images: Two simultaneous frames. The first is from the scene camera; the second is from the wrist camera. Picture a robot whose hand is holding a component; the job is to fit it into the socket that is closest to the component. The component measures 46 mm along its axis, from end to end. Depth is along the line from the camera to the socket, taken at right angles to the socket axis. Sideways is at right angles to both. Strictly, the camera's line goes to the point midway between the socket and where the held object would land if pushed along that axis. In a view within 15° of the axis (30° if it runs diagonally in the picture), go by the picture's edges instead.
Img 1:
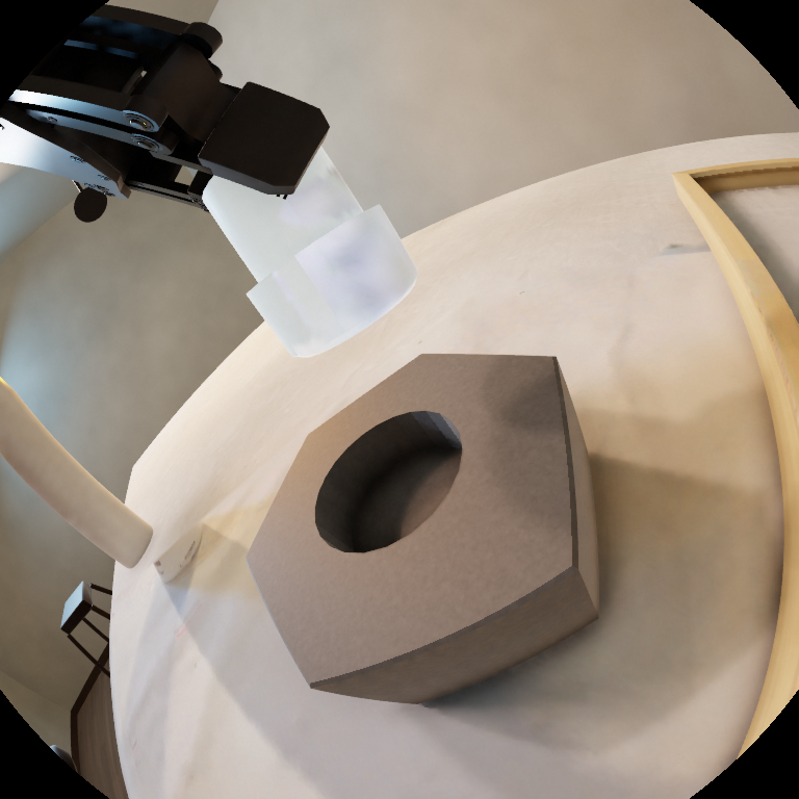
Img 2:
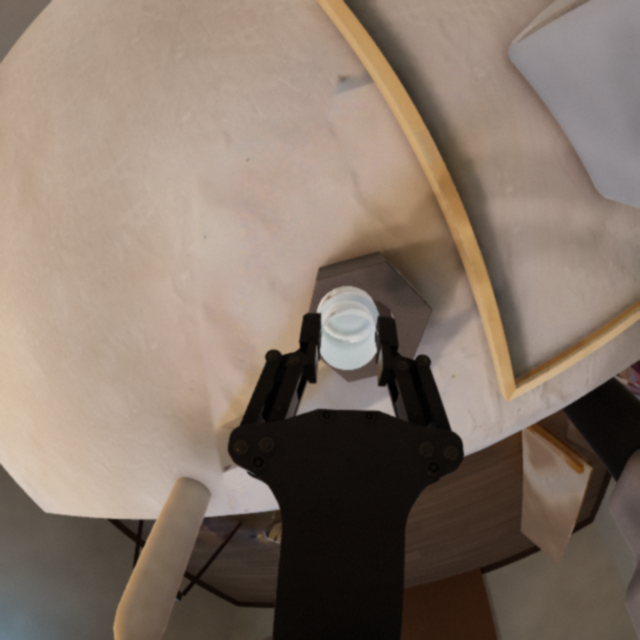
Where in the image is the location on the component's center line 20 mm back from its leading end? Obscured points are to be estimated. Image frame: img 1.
(310, 249)
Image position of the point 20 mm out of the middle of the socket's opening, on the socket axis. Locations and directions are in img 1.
(327, 420)
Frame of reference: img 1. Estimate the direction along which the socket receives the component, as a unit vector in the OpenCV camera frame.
[0.54, 0.69, 0.48]
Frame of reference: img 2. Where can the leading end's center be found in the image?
(346, 314)
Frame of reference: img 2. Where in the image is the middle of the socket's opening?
(366, 326)
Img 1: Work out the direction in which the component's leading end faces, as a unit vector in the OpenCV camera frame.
[0.51, 0.73, 0.47]
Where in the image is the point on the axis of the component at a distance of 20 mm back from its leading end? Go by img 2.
(347, 326)
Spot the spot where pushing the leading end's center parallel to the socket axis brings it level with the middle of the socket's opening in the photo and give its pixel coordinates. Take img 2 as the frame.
(345, 299)
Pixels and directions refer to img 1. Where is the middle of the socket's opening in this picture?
(380, 474)
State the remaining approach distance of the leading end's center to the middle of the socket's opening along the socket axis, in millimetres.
29.7 mm
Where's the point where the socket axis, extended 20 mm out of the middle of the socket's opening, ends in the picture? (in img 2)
(368, 338)
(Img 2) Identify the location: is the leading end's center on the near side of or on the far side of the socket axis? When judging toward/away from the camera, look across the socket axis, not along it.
near side
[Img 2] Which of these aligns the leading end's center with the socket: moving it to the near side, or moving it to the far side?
far side
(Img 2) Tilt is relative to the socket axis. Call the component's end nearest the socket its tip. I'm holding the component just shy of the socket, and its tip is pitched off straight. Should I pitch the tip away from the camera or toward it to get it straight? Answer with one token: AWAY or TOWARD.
TOWARD
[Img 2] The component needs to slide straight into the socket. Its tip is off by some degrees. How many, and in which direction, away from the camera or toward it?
3 degrees, away from the camera.
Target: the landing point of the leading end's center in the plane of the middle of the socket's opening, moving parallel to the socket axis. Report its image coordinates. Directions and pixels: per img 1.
(417, 397)
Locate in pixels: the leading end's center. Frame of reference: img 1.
(355, 315)
